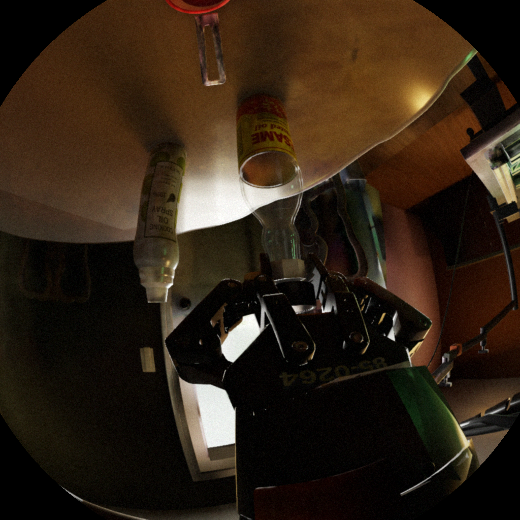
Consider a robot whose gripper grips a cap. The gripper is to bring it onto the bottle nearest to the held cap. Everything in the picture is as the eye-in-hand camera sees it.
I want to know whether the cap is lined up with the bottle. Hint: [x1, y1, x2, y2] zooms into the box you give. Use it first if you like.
[210, 260, 310, 360]
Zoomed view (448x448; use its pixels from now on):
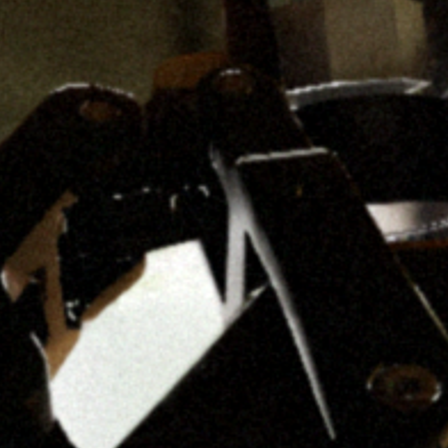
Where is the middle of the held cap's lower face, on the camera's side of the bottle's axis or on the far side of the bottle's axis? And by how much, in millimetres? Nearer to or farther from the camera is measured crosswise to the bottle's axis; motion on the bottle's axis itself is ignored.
Unclear from this view: somewhere between 10.0 mm to the camera's side and 3.0 mm to the far side. I'd look again from closer, or from another side.
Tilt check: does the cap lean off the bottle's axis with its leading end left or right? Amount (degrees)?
right, 1°
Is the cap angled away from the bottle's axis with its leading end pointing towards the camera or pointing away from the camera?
away
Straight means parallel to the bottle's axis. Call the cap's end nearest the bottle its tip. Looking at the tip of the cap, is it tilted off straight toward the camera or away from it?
Away
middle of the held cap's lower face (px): (362, 124)
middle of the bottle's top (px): (342, 94)
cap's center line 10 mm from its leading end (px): (367, 182)
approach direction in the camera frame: [-0.09, -0.97, 0.24]
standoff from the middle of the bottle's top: 5.4 mm
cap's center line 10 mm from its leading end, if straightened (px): (368, 183)
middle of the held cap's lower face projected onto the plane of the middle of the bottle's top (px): (358, 92)
